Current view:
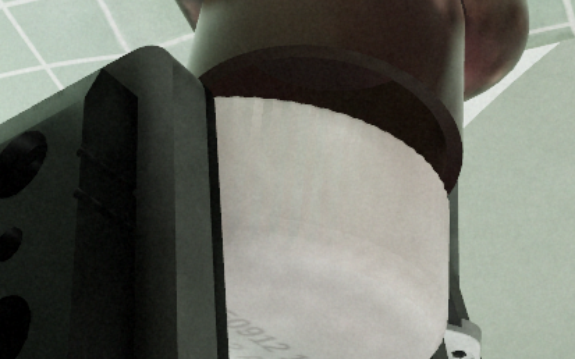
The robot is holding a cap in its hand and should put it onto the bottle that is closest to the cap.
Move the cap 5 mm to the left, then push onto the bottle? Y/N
No. That move goes the wrong way. Tilt the cap's rear end 2° to the left and 9° toward the viewer, pivoting on its leading end. Move the cap 5 mm to the right. Then guide it straight on.
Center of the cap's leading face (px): (262, 200)
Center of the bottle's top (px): (314, 153)
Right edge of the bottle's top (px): (461, 174)
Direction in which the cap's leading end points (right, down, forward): [0.09, -0.79, 0.60]
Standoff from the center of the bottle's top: 7 mm
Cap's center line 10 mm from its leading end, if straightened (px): (250, 274)
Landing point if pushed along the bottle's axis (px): (270, 150)
